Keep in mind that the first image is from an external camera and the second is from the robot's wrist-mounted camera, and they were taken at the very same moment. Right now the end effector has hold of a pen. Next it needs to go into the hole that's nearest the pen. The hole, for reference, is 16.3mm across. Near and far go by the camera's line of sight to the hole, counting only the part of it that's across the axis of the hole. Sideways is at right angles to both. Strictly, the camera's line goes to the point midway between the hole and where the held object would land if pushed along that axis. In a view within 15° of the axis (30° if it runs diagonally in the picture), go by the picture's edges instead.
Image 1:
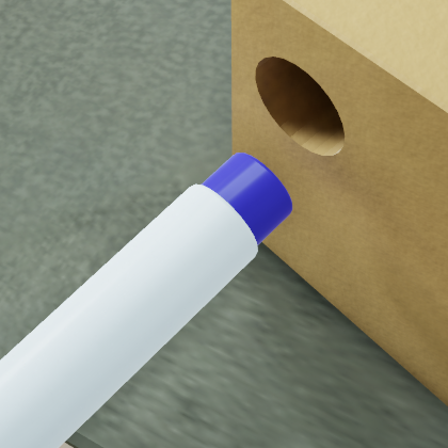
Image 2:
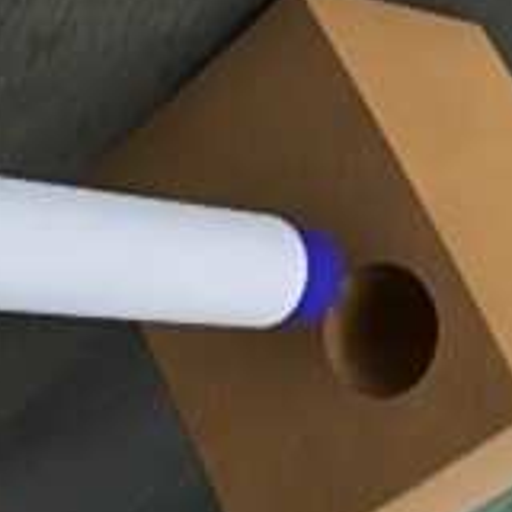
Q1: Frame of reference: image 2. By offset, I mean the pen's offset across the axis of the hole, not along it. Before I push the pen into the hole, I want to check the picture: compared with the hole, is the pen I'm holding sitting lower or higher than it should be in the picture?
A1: higher
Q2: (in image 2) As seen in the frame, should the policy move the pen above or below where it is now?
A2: Below
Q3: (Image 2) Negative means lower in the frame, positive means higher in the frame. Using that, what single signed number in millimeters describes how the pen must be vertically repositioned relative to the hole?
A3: -7.0 mm
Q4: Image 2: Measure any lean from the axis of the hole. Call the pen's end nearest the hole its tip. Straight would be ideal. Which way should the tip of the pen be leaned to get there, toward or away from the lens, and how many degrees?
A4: Away from the lens, 4°
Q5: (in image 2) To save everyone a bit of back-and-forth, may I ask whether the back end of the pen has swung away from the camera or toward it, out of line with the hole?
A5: Away
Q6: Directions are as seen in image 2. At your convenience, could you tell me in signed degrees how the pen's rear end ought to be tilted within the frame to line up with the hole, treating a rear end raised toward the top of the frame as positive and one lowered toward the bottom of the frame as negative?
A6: -5°
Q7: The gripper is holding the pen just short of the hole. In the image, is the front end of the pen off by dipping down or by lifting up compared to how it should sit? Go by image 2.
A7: down
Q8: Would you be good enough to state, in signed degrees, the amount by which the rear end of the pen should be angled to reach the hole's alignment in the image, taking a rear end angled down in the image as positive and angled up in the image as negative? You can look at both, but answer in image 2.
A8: +5°
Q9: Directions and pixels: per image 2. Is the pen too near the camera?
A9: No
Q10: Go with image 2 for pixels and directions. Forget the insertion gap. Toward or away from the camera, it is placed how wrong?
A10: Too far away from the camera
